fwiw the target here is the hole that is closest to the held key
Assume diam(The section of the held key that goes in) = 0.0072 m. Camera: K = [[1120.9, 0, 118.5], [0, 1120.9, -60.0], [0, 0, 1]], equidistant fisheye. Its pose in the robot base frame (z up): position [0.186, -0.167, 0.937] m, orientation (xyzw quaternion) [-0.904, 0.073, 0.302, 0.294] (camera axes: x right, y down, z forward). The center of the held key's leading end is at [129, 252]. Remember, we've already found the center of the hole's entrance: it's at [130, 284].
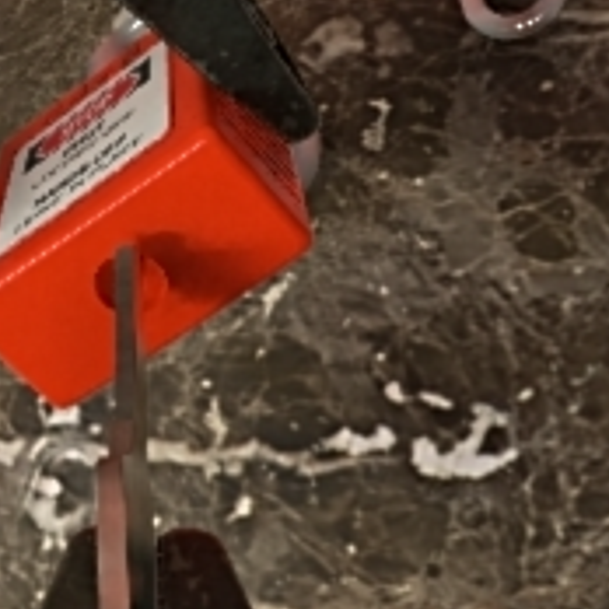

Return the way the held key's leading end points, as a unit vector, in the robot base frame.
[-0.33, 0.87, -0.38]
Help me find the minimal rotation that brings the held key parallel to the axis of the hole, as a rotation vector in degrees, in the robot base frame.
[-9, -1, 5]
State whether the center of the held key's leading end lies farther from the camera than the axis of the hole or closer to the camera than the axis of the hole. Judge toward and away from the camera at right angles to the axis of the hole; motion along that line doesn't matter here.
Closer
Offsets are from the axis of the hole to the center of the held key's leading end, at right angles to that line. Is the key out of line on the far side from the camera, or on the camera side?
On the camera side, 5.0 mm.
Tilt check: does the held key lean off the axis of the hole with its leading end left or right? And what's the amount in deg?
2° left
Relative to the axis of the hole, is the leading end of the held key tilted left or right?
Left
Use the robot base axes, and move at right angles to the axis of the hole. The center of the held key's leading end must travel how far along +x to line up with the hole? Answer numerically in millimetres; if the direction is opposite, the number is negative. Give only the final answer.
-2.1
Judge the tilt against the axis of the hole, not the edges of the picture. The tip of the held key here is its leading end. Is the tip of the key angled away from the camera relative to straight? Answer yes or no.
no
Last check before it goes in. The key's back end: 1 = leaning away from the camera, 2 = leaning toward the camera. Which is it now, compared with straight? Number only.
1
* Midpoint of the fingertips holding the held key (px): [144, 563]
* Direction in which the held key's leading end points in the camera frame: [0.00, -0.42, 0.91]
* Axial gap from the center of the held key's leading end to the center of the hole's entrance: 1.3 mm
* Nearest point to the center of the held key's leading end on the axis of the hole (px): [130, 290]
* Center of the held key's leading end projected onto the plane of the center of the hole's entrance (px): [129, 247]
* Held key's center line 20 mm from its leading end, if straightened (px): [125, 359]
